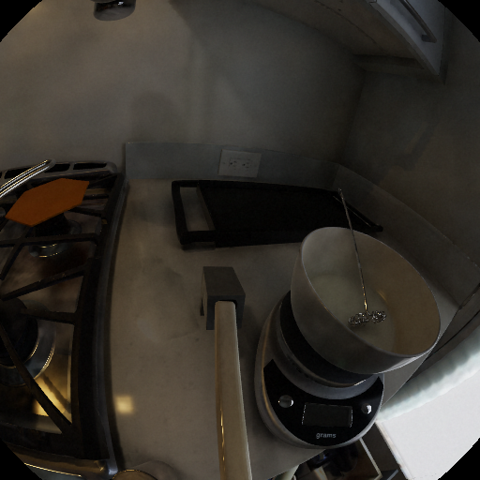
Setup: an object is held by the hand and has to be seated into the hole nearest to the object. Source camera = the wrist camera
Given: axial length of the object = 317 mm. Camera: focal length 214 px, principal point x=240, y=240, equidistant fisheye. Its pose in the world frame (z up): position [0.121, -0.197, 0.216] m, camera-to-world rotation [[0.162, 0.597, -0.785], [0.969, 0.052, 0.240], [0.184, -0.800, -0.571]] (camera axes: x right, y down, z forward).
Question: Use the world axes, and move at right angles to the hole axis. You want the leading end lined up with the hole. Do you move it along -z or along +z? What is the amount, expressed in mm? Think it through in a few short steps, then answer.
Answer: Move right ≈ 1.4 mm, along [-0.11, 0.95, 0.30]
Move to the far side ≈ 6.0 mm, along [0.33, 0.32, -0.89]
z: 1.4 × 0.3 + 6.0 × -0.89 = -4.9 mm
Answer: -z, 4.9 mm
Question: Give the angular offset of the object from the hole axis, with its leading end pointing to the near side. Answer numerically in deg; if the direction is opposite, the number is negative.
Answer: 16
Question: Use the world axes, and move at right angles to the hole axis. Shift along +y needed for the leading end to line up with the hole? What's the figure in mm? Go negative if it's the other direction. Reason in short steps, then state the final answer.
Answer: Move right ≈ 1.4 mm, along [-0.11, 0.95, 0.30]
Move to the far side ≈ 6.0 mm, along [0.33, 0.32, -0.89]
y: 1.4 × 0.95 + 6.0 × 0.32 = 3.2 mm
Answer: 3.2
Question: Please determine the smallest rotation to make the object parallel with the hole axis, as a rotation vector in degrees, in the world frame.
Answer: [-2, -19, 5]
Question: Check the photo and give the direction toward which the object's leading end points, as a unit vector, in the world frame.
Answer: [-0.99, 0.10, -0.03]
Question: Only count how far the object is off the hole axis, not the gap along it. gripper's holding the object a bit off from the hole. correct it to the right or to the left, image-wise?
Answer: to the right
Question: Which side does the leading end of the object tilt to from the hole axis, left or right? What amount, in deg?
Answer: Right, 11°
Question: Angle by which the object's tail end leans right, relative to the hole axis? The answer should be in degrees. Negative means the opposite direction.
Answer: -11
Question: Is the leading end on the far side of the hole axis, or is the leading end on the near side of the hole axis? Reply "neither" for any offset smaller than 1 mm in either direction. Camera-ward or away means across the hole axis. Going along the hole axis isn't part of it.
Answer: Near side
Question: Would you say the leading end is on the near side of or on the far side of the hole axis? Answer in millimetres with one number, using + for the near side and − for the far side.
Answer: 6.0
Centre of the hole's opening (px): x=227, y=305
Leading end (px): x=224, y=302
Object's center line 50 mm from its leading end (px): x=227, y=364
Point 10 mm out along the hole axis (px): x=229, y=312
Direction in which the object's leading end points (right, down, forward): [-0.07, -0.57, 0.82]
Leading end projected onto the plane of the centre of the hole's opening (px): x=223, y=299
